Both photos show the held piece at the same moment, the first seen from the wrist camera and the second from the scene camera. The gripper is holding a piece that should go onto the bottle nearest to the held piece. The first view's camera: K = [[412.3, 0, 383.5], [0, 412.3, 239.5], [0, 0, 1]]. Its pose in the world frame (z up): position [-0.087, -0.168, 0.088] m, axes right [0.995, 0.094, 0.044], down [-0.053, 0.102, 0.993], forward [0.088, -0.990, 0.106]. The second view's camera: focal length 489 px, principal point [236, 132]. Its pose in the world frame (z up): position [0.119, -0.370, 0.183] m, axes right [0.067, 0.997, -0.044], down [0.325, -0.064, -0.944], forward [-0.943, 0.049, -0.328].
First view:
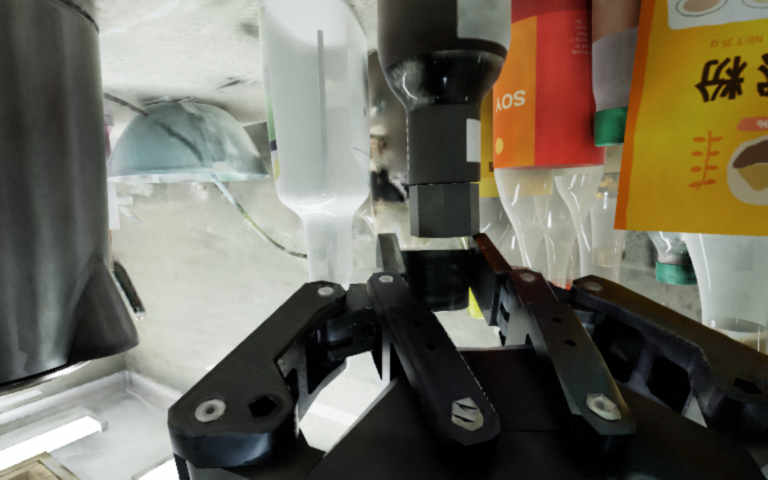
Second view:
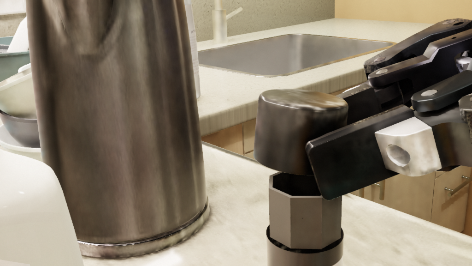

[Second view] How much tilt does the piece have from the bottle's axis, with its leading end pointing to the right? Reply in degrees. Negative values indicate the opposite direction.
-6.6
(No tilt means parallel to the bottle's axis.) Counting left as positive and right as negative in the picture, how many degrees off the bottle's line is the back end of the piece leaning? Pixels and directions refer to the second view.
-6.6°
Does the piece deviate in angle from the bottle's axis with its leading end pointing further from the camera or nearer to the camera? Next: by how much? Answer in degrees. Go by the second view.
nearer, 3.2 degrees
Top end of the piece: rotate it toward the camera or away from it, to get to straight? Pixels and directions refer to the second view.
Toward
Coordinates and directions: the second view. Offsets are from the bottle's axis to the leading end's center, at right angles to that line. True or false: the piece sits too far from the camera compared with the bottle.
True
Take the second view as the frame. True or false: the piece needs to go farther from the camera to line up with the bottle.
False
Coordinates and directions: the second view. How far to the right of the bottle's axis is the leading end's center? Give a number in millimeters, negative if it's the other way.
-3
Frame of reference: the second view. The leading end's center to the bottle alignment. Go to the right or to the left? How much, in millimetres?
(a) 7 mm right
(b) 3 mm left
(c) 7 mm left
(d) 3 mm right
d
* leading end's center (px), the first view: [429, 249]
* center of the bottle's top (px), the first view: [444, 234]
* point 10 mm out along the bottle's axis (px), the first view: [445, 258]
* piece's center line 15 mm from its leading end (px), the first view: [429, 285]
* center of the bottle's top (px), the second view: [304, 181]
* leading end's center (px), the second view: [296, 159]
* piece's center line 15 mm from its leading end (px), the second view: [301, 122]
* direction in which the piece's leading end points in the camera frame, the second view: [-0.08, 0.95, 0.29]
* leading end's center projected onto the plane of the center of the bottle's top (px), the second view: [296, 174]
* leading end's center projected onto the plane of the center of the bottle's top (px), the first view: [428, 234]
